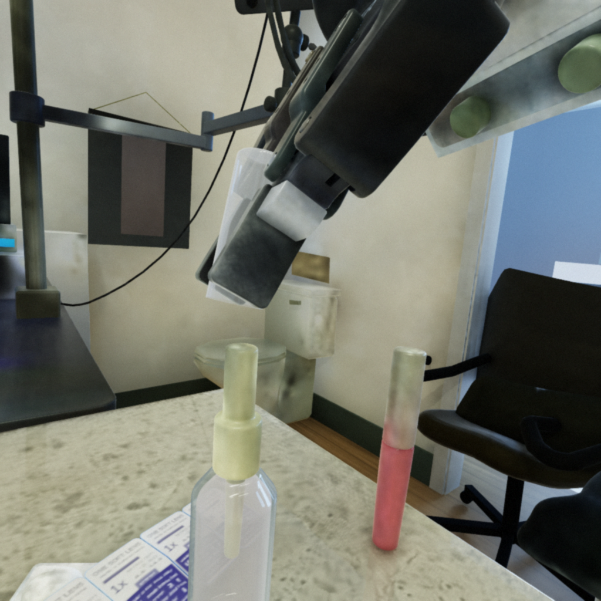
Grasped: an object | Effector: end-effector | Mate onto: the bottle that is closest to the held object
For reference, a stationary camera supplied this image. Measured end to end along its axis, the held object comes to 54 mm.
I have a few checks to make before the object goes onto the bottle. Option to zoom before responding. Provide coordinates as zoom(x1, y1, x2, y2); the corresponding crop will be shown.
zoom(160, 270, 260, 370)
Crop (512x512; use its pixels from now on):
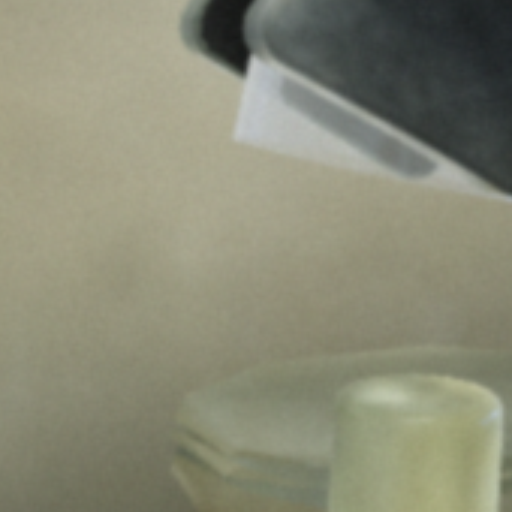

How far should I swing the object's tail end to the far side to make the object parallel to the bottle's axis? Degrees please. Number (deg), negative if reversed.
-7

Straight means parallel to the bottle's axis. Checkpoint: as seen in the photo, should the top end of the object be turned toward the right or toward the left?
left

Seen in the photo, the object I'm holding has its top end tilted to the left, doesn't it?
No

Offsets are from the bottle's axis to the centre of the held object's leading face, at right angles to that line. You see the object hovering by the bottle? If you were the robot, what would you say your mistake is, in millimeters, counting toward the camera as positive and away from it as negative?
-2.9 mm

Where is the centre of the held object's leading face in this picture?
(380, 169)

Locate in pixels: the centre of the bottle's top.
(419, 393)

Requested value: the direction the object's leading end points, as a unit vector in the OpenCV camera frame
[-0.22, 0.98, 0.01]

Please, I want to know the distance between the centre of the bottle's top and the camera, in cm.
15.0 cm

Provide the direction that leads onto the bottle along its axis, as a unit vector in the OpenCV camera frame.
[-0.08, 0.99, 0.15]

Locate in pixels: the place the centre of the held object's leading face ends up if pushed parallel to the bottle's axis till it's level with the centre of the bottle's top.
(369, 380)

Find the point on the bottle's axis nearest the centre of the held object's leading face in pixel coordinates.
(432, 179)
